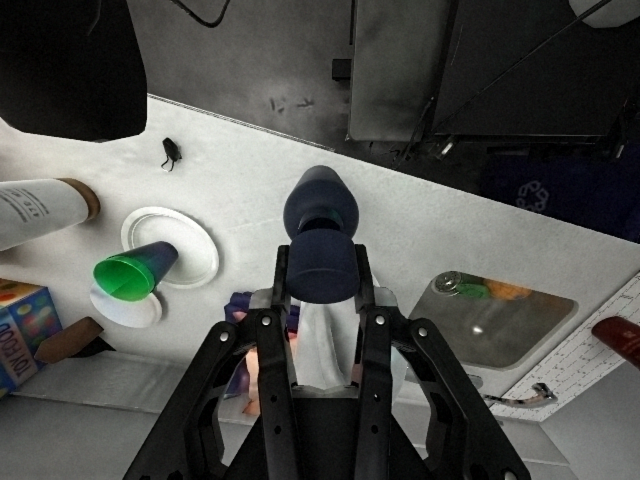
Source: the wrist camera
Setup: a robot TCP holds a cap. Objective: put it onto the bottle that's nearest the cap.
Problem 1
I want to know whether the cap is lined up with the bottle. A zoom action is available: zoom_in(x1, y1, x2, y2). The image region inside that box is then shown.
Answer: zoom_in(260, 190, 400, 330)
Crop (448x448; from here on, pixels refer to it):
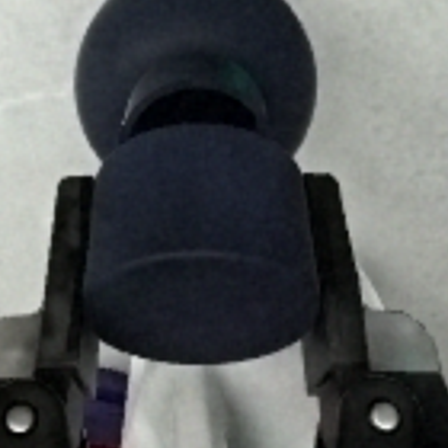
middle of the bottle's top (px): [196, 155]
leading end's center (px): [199, 191]
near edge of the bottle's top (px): [195, 78]
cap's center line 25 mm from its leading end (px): [200, 303]
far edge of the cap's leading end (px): [201, 247]
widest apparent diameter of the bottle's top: 160 px
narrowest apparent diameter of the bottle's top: 144 px
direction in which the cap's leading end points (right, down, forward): [0.00, -0.76, 0.65]
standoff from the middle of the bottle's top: 17.9 mm
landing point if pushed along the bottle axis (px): [198, 155]
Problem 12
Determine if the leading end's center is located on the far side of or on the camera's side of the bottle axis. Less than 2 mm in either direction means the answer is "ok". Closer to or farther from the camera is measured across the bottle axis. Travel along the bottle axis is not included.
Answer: ok
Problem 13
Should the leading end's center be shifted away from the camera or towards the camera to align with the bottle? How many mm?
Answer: towards, 0.1 mm
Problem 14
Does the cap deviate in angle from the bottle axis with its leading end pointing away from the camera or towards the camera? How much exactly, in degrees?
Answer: towards, 24.9°
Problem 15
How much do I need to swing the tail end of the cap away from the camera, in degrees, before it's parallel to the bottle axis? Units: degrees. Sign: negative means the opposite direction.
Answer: -24.9
